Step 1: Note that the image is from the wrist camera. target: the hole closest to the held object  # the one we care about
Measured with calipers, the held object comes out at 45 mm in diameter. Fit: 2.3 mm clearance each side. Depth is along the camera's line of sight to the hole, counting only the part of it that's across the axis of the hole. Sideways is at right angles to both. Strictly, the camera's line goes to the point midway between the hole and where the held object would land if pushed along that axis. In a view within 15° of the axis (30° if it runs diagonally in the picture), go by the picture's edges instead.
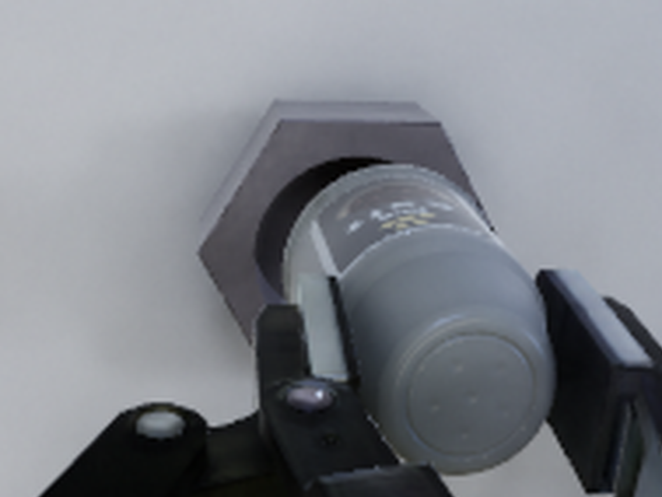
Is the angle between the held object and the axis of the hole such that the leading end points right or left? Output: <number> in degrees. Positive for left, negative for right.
1
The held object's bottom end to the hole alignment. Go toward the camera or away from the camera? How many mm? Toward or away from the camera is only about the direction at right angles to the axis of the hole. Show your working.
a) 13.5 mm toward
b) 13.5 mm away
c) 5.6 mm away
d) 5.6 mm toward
Leading end at (388, 268), hole at (355, 256)
Gap along the axis ≈ 33.3 mm
Pushed straight in, it lands at (366, 226)
Its miss has a component of 21.9 px toward the camera
Scale that way ≈ 3.89 px/mm
Offset = 21.9 / 3.89 = 5.6 mm
Answer: c
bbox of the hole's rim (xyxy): [253, 156, 454, 350]
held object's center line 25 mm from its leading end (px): (410, 303)
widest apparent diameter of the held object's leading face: 213 px
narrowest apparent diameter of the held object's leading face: 200 px
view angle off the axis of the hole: 19°
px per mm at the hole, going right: 4.1
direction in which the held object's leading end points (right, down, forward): [0.04, -0.12, 0.99]
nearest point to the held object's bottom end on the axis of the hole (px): (375, 302)
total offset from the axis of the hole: 7.9 mm
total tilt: 3°
